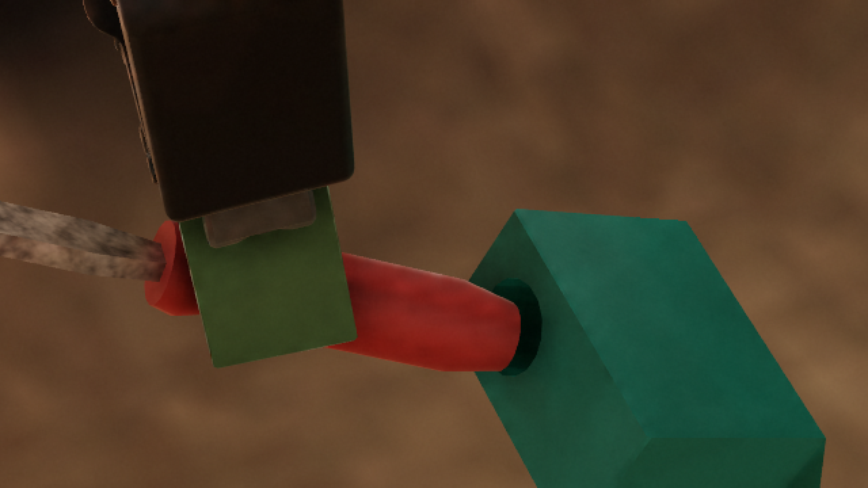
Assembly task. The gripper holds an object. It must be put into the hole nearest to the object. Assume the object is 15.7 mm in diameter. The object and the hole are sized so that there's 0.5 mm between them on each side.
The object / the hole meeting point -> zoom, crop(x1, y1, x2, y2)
crop(300, 138, 650, 488)
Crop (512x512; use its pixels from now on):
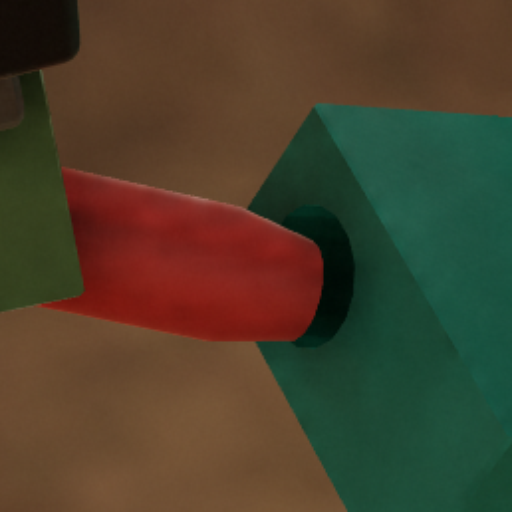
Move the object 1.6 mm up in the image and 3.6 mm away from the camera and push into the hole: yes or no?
No. Swing the object's tail end 9 deg down in the image and 12 deg towards the camera, pivoting on its leading end. Then make that move, and push it straight in.
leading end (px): (299, 290)
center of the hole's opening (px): (309, 276)
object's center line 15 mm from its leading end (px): (182, 265)
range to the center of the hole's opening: 42.9 cm
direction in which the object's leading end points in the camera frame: [0.89, 0.20, 0.40]
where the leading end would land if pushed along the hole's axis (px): (327, 291)
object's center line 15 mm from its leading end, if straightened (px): (194, 286)
